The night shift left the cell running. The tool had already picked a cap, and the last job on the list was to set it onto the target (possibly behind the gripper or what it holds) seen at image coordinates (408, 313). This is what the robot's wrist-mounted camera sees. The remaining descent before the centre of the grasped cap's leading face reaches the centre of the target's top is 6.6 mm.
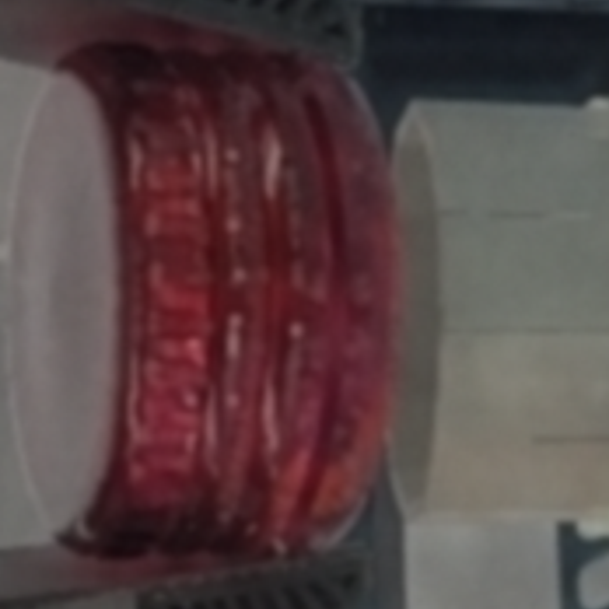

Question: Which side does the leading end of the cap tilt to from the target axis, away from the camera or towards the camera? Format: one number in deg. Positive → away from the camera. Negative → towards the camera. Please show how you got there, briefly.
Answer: If it were straight, the cap would be seen about 83° from end-on
It's seen about 71° from end-on
Its back end leans 83 - 71 = 12° towards the camera, so its leading end points away from the camera
Answer: 12
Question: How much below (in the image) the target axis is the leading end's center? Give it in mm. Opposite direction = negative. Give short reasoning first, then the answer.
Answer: Leading end at (320,306), target at (408,313)
Gap along the axis ≈ 6.6 mm
Pushed straight on, it lands at (408,307)
Its miss has a component of 6.3 px up in the image
Scale that way ≈ 12.82 px/mm
Offset = 6.3 / 12.82 = 0.5 mm
Answer: -0.5
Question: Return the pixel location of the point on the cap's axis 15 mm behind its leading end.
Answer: (117,302)
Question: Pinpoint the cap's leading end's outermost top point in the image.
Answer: (323,57)
